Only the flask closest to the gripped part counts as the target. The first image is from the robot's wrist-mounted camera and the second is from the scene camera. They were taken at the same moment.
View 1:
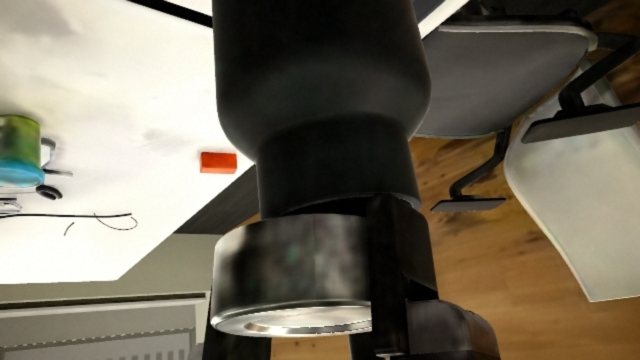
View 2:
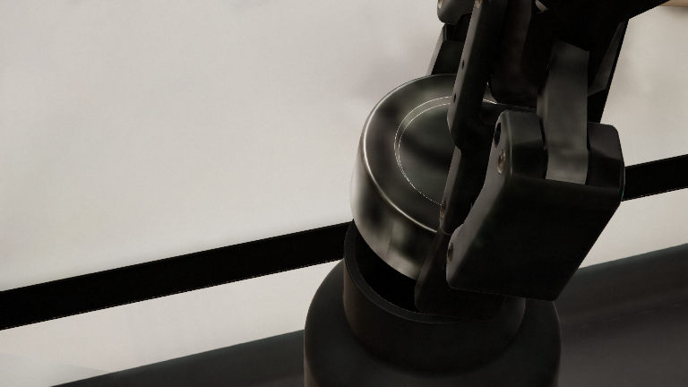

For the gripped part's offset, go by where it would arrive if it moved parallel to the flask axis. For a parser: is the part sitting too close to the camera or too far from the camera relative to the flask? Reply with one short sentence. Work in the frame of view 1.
It is too far from the camera.
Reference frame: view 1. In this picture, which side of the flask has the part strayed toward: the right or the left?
It has strayed toward the left.
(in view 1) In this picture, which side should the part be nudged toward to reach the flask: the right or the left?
It should be nudged toward the right.
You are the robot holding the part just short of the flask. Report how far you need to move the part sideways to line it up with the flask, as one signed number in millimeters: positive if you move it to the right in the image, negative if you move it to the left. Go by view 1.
+10.1 mm
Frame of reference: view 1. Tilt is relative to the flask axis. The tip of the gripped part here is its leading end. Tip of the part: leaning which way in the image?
Right
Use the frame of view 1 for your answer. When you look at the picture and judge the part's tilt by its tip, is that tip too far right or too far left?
The tip is too far right.
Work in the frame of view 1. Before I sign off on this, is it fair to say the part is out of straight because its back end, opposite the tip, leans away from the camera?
No
